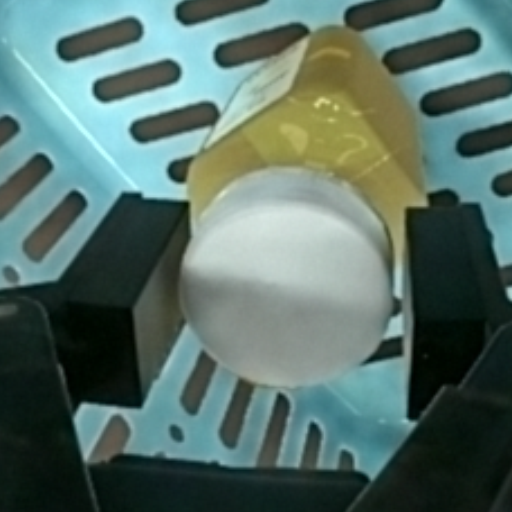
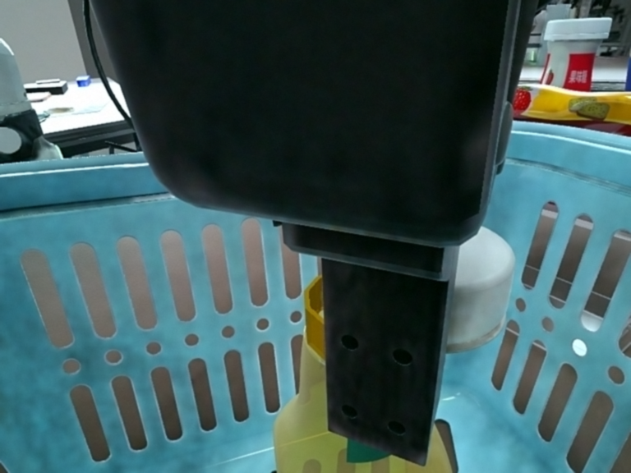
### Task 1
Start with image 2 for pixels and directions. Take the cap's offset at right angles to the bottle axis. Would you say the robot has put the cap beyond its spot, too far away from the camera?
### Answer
No
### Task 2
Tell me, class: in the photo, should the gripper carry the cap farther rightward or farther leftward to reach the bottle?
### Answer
It should carry it farther leftward.
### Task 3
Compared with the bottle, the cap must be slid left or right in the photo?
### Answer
Left
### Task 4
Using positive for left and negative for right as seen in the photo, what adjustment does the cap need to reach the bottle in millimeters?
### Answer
+16.5 mm
